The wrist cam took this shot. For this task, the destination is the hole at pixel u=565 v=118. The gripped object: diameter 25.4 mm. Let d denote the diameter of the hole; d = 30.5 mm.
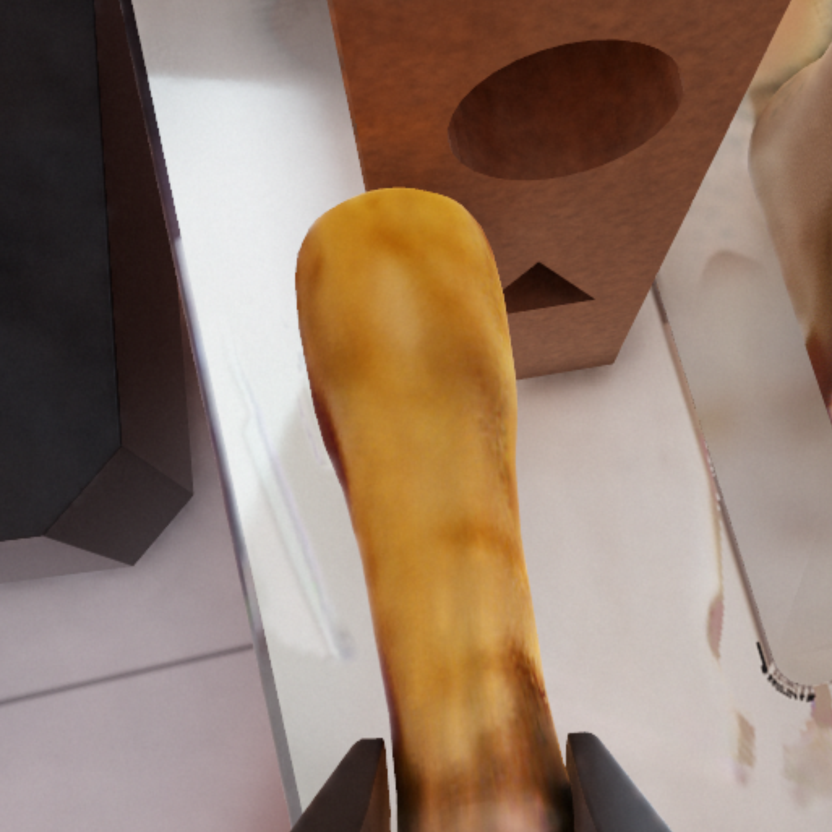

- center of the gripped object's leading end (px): [385, 214]
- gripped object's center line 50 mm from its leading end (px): [449, 600]
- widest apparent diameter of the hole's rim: 244 px
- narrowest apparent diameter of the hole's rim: 127 px
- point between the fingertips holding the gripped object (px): [477, 777]
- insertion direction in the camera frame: [-0.18, -0.96, 0.19]
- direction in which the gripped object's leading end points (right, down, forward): [-0.17, -0.95, 0.26]
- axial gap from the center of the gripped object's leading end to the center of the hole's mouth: 8 mm
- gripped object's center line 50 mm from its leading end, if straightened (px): [454, 602]
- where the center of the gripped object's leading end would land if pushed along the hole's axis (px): [376, 161]

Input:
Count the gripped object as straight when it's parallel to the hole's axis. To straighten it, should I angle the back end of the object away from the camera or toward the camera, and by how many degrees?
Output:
Away from the camera, 4 degrees

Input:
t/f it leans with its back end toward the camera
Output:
true

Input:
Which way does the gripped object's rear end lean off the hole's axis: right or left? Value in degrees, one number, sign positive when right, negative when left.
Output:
0
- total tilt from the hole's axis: 4°
